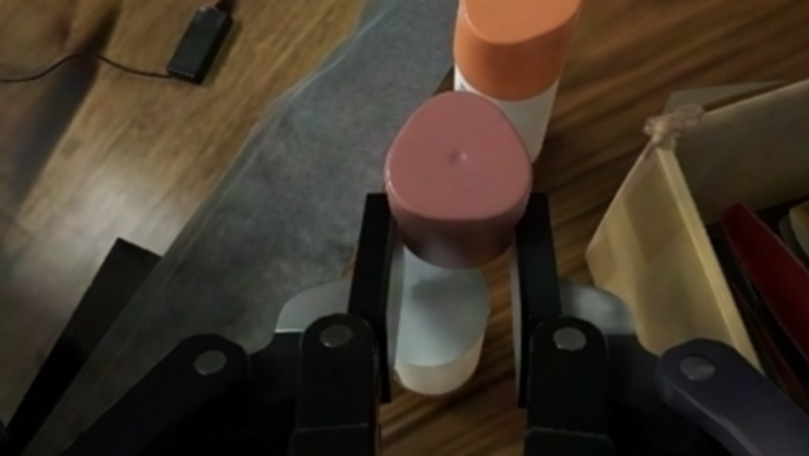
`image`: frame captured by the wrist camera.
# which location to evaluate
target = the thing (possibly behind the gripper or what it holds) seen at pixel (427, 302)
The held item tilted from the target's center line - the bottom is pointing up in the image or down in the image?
down
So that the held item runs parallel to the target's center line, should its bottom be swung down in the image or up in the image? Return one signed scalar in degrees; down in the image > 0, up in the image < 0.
-5
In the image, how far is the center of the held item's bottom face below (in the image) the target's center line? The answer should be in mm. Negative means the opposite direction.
-16.7
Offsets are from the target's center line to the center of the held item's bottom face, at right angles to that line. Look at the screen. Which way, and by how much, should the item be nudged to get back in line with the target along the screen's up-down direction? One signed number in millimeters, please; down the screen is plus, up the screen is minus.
+16.7 mm
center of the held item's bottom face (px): [457, 205]
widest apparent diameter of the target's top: 125 px
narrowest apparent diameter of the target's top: 123 px
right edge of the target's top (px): [490, 302]
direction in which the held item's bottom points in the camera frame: [0.04, 0.44, 0.90]
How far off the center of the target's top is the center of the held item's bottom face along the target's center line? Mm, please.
Unclear when looking along the axis: probably 8 to 30 mm. A side view would help.
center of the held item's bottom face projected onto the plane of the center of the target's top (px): [456, 227]
